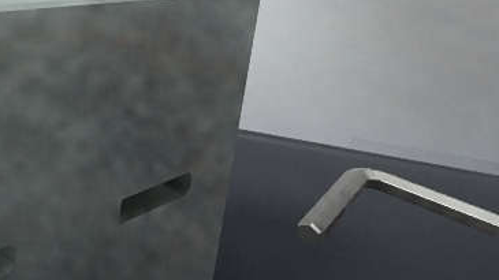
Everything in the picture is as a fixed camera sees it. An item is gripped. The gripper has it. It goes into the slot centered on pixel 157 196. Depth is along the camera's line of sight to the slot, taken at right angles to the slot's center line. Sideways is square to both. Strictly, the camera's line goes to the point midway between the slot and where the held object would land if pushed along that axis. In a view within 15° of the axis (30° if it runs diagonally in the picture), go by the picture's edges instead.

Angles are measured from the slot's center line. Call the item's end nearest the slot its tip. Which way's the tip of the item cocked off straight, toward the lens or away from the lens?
Toward
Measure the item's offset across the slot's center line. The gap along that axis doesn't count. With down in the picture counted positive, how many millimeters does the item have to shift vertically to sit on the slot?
9.5 mm
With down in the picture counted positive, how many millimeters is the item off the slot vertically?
-9.5 mm
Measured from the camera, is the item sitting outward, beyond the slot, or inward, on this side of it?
Inward
